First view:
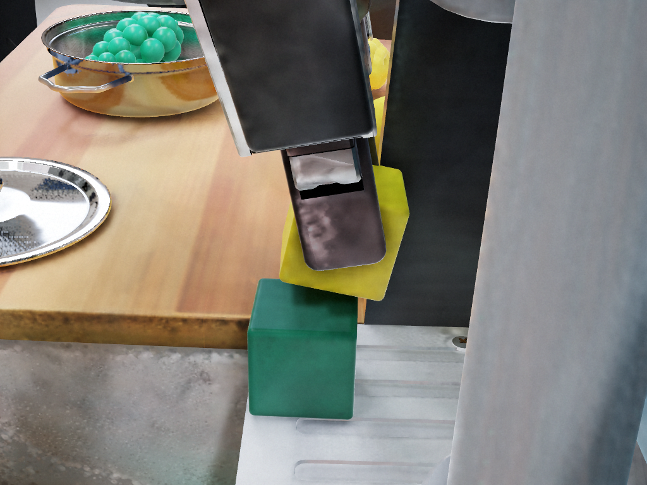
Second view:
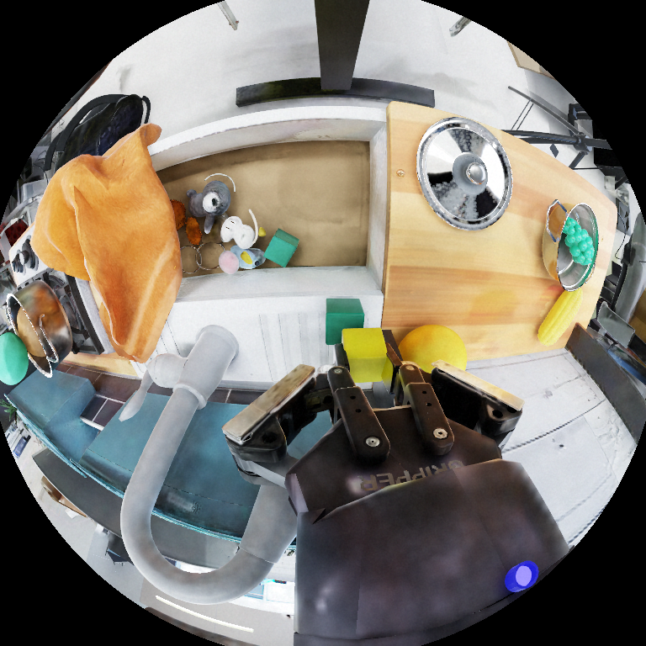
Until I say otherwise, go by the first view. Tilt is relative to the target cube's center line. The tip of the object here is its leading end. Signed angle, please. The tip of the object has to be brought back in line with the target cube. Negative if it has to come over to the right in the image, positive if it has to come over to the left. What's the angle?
-10°
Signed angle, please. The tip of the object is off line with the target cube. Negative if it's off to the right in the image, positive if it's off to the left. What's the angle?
10°
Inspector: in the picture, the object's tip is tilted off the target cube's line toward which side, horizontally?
Left
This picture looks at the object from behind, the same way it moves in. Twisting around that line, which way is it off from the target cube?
Counterclockwise.
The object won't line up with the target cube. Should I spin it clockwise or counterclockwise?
Spin it 2° clockwise.
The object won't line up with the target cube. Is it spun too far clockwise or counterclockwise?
It's spun 2° too far counterclockwise.
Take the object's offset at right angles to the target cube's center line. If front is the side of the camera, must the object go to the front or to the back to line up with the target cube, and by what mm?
To the front, 12 mm.
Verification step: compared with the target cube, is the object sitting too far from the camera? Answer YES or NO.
YES
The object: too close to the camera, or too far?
Too far
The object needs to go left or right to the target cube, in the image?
Left
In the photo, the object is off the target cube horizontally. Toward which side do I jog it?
The left side
